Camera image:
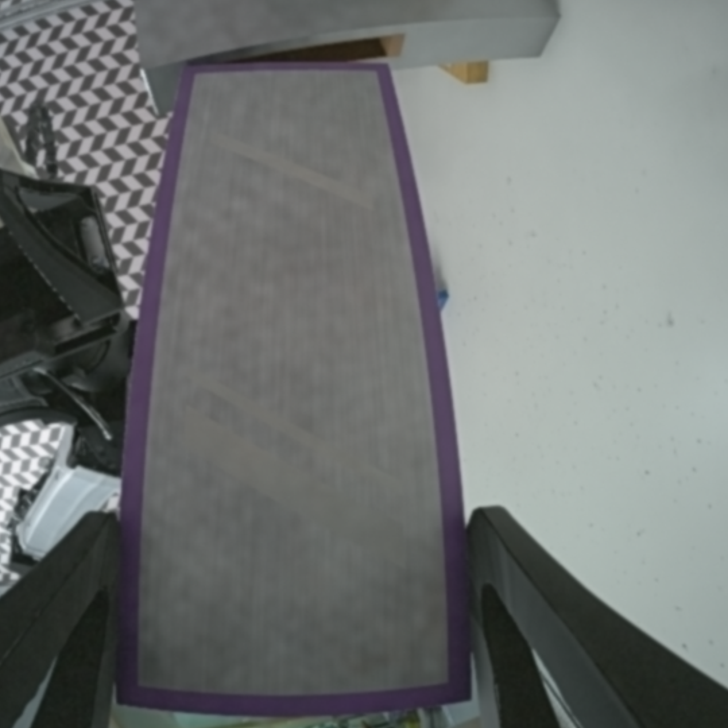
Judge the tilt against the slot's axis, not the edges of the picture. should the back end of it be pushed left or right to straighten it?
right

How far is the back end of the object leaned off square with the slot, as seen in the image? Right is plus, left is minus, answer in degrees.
-10°

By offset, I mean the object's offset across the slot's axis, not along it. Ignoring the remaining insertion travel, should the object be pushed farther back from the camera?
Yes.

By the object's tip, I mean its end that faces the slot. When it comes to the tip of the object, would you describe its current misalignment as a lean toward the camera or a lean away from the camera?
Away

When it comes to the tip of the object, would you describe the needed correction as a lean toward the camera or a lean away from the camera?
Toward

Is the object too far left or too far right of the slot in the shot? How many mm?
Left, 5 mm

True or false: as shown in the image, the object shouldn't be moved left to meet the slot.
True
